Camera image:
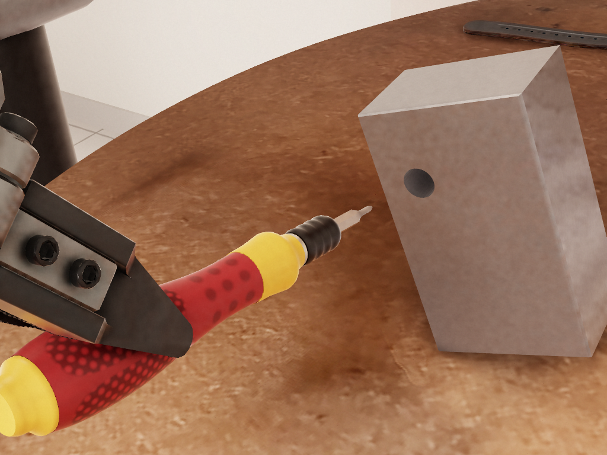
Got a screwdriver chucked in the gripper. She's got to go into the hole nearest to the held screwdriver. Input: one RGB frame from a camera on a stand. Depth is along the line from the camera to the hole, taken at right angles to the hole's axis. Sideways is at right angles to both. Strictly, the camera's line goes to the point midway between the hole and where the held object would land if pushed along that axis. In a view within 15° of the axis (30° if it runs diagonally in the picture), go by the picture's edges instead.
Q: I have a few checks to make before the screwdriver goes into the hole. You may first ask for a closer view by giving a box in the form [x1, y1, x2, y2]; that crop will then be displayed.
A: [260, 70, 470, 280]
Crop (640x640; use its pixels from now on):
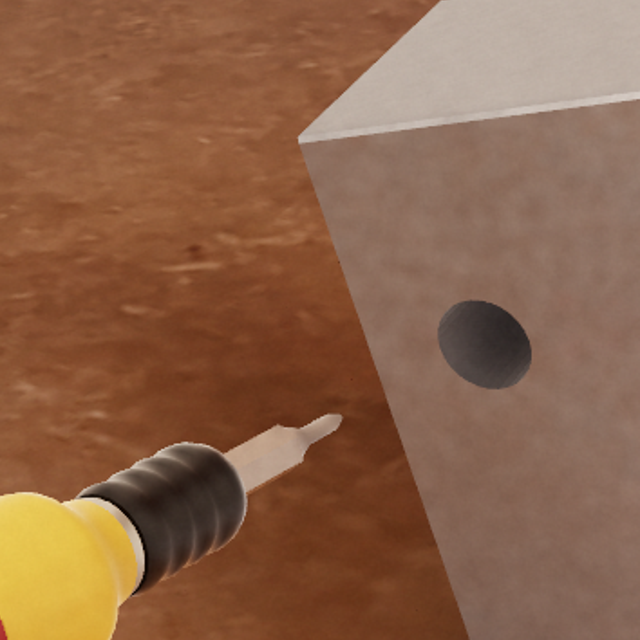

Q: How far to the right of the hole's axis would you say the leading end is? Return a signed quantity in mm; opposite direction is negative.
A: -5.9

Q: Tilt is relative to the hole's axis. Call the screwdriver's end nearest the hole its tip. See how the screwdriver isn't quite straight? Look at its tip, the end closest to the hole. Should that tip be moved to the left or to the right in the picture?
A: Left

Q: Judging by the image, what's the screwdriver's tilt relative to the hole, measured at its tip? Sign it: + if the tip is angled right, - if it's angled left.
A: 13°

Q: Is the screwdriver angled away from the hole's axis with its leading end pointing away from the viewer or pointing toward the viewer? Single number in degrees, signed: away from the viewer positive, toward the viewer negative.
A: 3

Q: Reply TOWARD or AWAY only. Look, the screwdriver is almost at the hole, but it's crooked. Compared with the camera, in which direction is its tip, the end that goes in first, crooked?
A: AWAY

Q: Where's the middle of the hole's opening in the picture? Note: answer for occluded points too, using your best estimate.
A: (484, 345)

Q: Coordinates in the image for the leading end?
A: (340, 417)

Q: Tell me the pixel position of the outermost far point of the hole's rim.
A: (458, 374)

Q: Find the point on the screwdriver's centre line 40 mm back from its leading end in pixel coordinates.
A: (65, 568)

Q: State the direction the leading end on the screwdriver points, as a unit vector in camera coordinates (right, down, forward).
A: [0.62, -0.33, 0.71]

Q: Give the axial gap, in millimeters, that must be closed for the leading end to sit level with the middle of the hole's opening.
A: 20.7 mm

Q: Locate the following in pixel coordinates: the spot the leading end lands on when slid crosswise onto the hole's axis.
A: (393, 451)

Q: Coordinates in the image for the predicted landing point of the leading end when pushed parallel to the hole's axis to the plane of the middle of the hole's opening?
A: (432, 312)
